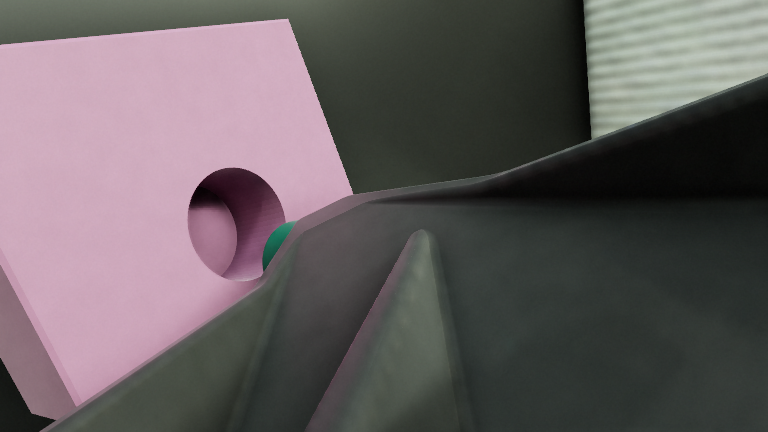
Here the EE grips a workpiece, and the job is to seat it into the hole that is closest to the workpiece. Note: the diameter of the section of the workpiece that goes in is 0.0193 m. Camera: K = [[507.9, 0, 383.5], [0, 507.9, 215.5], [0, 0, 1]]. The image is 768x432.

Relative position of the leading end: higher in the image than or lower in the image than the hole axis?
Lower
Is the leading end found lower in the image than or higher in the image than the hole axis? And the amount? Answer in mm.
Lower, 10 mm
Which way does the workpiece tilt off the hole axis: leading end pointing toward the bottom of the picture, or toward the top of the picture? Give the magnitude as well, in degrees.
Up, 4°
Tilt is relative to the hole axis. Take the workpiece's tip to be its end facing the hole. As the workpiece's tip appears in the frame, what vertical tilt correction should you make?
Tip tilted down
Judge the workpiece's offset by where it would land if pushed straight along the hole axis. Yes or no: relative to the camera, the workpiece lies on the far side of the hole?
Yes
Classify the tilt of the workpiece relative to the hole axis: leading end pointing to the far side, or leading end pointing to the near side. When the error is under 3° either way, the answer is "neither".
Far side
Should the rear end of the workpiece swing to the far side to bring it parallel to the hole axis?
Yes
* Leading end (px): x=295, y=260
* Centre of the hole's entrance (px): x=241, y=223
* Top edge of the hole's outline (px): x=230, y=167
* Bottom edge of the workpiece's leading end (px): x=301, y=300
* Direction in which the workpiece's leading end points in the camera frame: [-0.72, 0.07, 0.69]
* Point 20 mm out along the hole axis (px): x=309, y=207
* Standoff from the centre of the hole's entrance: 2 mm
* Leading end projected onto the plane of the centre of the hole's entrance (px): x=288, y=261
